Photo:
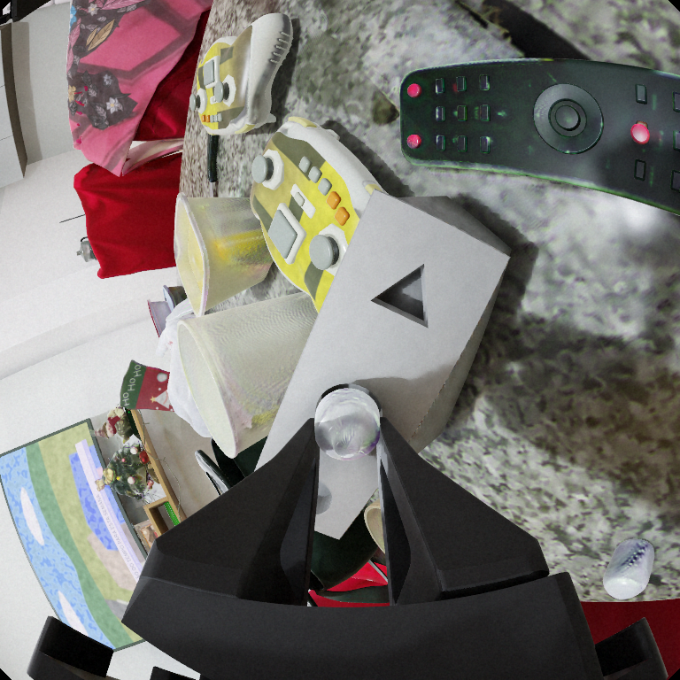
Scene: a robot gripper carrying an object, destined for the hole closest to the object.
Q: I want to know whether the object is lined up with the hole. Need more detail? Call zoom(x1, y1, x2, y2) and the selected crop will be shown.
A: zoom(270, 320, 400, 450)
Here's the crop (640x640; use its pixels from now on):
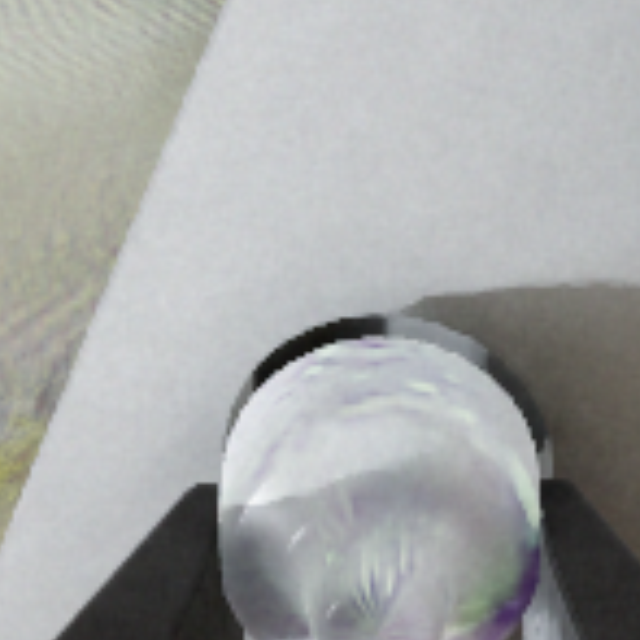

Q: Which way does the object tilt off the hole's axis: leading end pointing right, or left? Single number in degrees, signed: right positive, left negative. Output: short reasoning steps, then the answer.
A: Leading end at (381,473)
20 mm back along its center line: (377,625)
If it were straight, that would be at (345,623)
The difference has a component of 31.5 px right
At about 16.09 px/mm, that's 31.5 / 16.09 = 2.0 mm
Its tail end leans asin(2.0 / 20) = 6° that way, so its leading end points left
So: -6

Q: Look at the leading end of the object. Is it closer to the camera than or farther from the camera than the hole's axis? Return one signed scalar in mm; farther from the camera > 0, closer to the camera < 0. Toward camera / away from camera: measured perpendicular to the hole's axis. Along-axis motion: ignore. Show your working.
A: Leading end at (381,473), hole at (386,466)
Gap along the axis ≈ 6.0 mm
Pushed straight in, it lands at (389,436)
Its miss has a component of 30.8 px closer to the camera
Scale that way ≈ 11.35 px/mm
Offset = 30.8 / 11.35 = 2.7 mm
So: -2.7

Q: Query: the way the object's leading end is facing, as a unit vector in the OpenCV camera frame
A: [0.03, -0.26, 0.96]

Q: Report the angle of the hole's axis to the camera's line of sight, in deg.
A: 29°

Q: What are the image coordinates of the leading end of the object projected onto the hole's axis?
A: (377,504)
